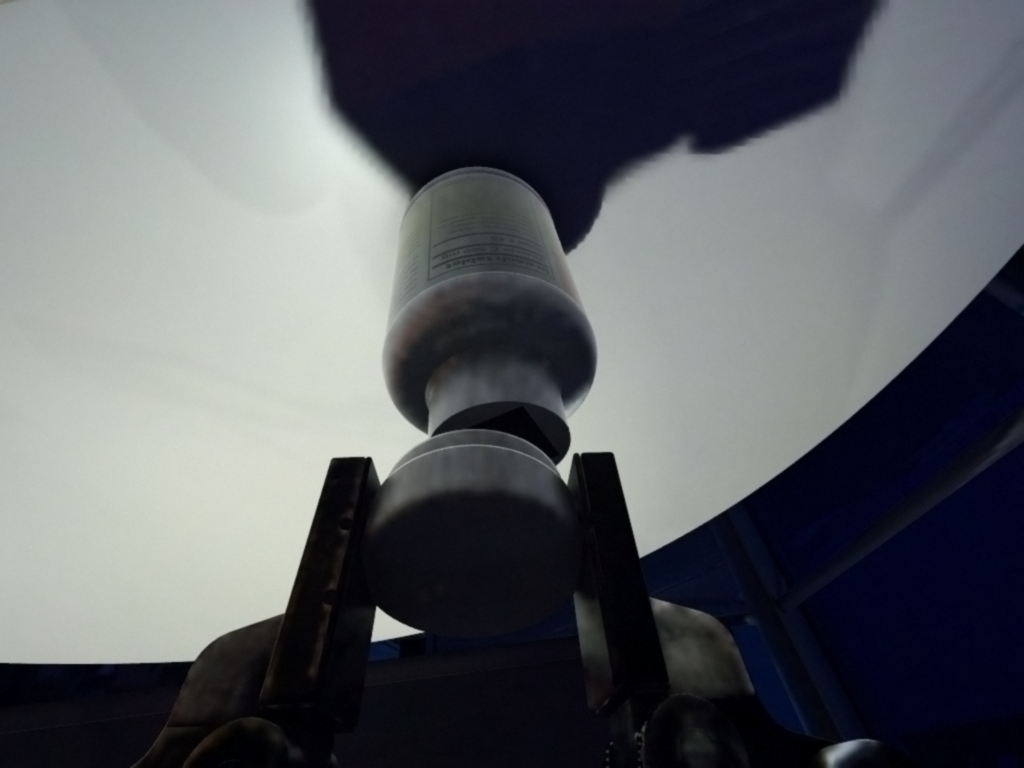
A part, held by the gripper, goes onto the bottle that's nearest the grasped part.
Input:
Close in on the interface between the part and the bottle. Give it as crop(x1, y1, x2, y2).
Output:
crop(290, 290, 650, 650)
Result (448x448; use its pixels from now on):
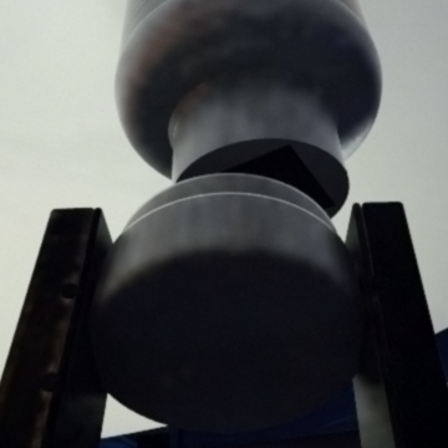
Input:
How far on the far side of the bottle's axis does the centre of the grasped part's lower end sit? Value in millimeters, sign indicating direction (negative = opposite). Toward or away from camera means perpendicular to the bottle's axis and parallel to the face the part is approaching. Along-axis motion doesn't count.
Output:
0.1
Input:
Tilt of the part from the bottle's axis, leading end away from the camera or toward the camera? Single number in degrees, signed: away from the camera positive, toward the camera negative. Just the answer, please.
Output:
15
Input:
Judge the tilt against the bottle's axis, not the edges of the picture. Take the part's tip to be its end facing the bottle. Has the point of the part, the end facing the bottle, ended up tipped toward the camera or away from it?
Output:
Away from it
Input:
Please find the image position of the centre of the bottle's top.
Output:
(261, 197)
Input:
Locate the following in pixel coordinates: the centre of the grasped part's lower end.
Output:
(230, 262)
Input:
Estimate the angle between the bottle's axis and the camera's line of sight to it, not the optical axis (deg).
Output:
54 degrees
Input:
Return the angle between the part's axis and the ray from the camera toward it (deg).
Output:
45 degrees
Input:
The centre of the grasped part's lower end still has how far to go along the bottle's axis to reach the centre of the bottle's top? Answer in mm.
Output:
12.3 mm
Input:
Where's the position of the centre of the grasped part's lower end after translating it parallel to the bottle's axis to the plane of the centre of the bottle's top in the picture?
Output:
(227, 201)
